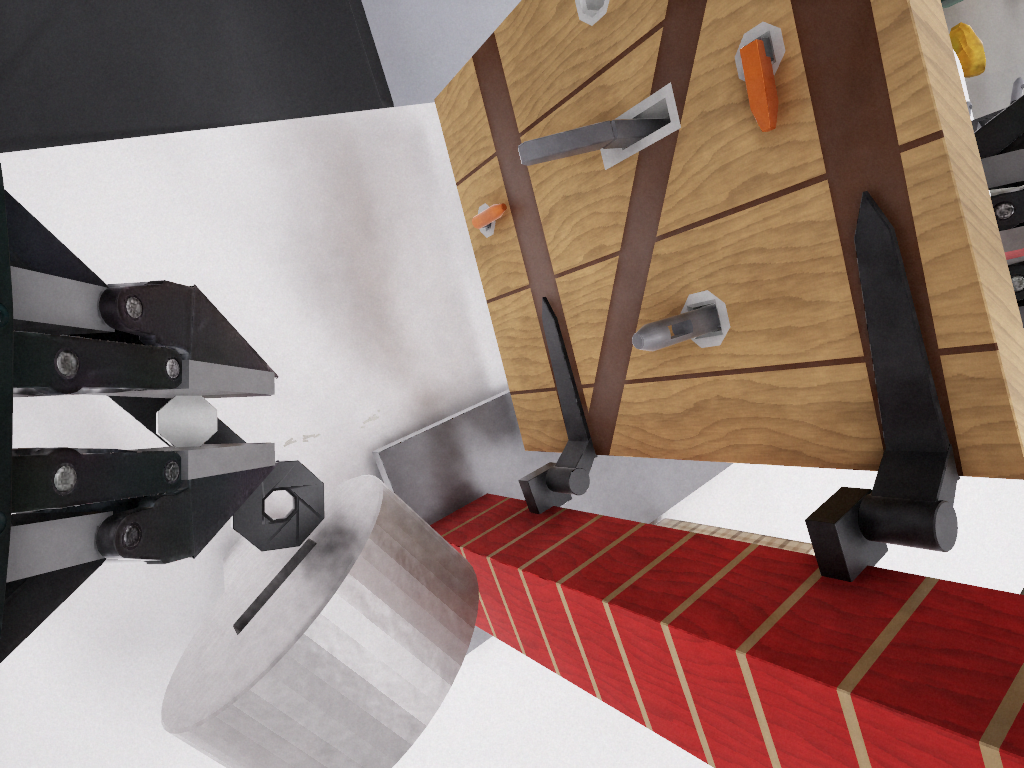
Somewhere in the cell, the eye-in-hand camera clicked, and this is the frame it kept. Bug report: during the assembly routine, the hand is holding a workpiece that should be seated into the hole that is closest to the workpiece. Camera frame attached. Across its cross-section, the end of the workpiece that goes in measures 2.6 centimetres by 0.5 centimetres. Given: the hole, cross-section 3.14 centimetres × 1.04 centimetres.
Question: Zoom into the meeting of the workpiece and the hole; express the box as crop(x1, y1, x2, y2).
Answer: crop(120, 340, 460, 680)
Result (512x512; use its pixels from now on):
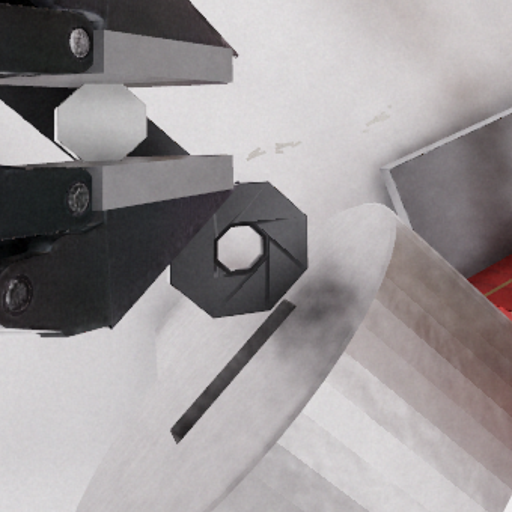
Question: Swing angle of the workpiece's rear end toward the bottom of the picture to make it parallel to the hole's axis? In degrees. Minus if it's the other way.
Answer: 0
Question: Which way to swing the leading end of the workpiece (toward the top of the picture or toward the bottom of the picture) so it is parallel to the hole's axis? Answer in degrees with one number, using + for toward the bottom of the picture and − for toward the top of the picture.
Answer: 0
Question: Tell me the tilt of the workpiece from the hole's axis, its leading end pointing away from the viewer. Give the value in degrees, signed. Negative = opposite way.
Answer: 0
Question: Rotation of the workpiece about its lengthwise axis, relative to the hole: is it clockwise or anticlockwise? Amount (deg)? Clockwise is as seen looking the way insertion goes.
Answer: 0°
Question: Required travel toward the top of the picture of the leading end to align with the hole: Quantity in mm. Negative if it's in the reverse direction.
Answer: -17.4
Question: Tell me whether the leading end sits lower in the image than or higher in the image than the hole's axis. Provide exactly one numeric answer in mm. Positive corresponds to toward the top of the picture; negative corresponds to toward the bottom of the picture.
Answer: 17.4
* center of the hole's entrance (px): [234, 367]
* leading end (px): [286, 287]
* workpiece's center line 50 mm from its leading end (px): [90, 120]
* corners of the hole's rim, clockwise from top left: [284, 298], [297, 305], [177, 445], [169, 429]
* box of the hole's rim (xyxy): [169, 298, 297, 445]
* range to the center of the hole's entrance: 19.8 cm
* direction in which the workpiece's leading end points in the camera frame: [0.62, 0.71, 0.33]
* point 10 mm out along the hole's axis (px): [194, 336]
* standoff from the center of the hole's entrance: 2.1 mm
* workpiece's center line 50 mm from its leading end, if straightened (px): [88, 122]
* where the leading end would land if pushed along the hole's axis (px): [294, 294]
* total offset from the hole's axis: 17.4 mm
